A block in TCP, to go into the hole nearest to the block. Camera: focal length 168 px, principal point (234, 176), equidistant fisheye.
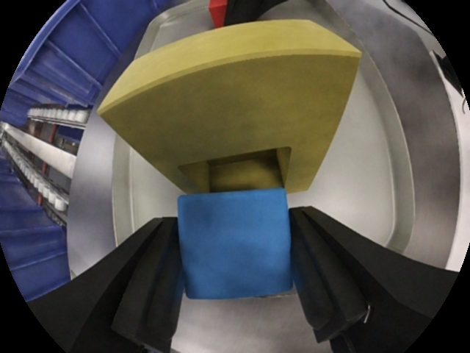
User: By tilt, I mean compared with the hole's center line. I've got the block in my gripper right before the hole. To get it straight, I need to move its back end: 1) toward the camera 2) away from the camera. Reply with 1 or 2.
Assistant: 1

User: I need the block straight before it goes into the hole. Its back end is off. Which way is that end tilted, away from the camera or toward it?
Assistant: Away from the camera.

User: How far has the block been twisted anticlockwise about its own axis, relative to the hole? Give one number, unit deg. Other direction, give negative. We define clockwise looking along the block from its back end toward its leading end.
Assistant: -11

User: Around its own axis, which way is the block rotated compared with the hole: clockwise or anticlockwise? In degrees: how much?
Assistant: clockwise, 11°

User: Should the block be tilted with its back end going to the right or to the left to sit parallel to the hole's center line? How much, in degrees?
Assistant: 0°
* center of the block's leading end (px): (231, 197)
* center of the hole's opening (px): (240, 180)
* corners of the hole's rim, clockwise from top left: (175, 166), (292, 145), (284, 189), (210, 200)
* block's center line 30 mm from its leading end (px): (237, 266)
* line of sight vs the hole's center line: 64°
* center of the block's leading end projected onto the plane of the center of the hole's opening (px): (230, 181)
